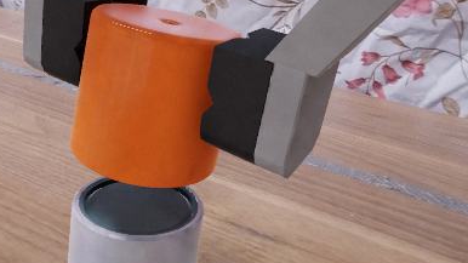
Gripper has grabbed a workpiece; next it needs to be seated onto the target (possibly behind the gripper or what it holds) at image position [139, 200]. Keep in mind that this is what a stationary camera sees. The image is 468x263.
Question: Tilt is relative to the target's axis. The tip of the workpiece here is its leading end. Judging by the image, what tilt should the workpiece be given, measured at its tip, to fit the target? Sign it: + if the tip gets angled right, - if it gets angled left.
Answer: 5°

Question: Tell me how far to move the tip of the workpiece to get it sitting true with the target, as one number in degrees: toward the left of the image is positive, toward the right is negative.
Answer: -5°

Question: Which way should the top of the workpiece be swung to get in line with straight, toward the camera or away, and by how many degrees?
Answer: Away from the camera, 2°

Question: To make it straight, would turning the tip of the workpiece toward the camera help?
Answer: Yes

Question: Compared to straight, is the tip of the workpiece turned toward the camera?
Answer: No
